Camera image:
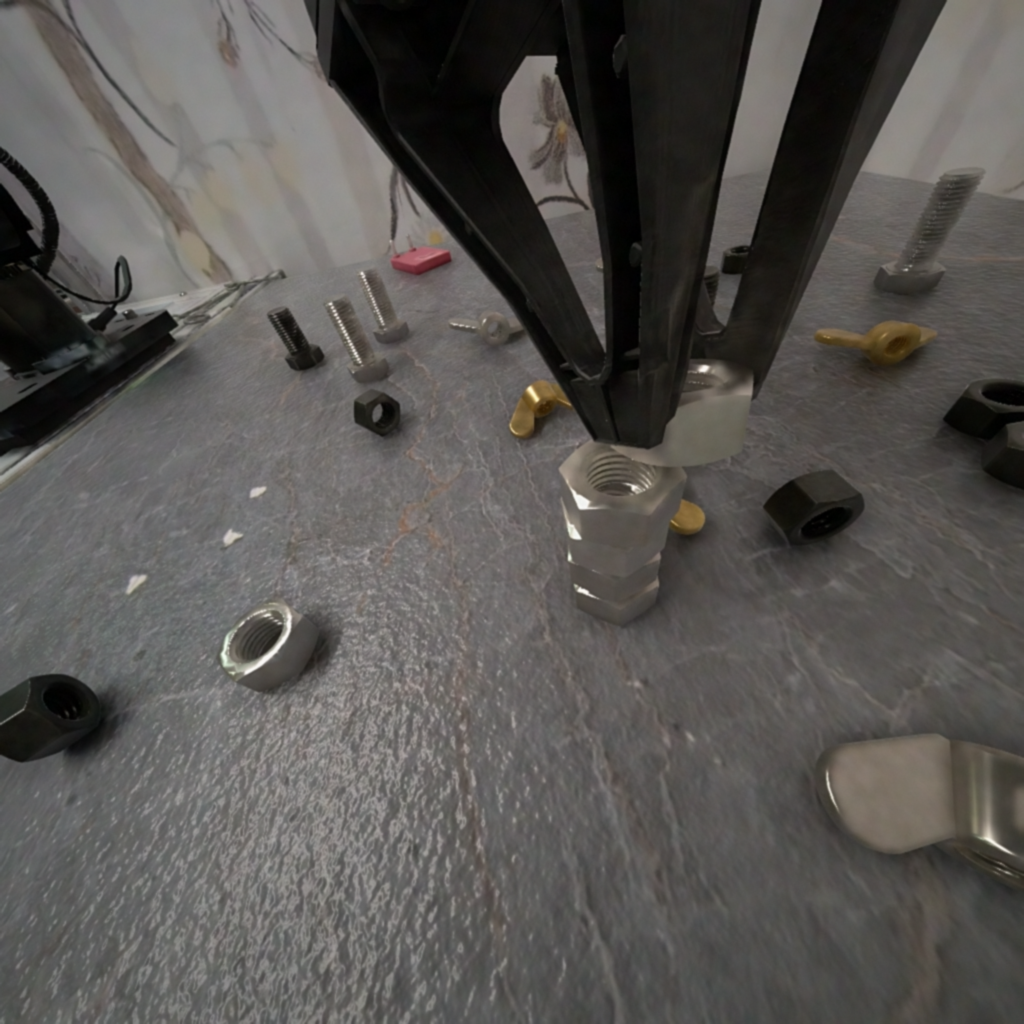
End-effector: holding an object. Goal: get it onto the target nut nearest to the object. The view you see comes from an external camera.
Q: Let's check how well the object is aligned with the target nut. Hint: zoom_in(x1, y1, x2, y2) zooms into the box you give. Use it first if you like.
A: zoom_in(510, 240, 870, 600)
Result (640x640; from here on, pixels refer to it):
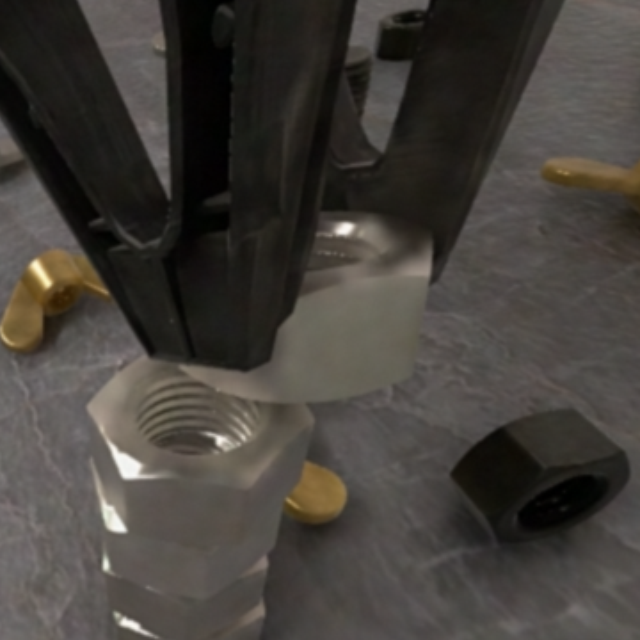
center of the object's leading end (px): [294, 355]
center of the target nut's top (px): [195, 403]
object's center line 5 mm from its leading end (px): [297, 314]
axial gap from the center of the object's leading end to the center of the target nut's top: 0.4 cm
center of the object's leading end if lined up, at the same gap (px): [196, 380]
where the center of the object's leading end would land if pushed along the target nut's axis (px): [289, 380]
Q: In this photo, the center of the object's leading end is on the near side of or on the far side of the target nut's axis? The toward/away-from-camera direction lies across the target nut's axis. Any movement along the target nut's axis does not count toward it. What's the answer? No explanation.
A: far side
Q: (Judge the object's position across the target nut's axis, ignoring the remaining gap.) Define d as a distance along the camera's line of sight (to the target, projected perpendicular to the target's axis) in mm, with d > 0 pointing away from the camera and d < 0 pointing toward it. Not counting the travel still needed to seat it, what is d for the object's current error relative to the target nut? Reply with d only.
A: 5
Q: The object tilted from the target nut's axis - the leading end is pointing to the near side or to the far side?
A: near side
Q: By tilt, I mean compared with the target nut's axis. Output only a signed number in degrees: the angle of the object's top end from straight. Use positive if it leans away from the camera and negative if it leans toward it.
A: 12
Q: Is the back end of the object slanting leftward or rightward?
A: It slants leftward.
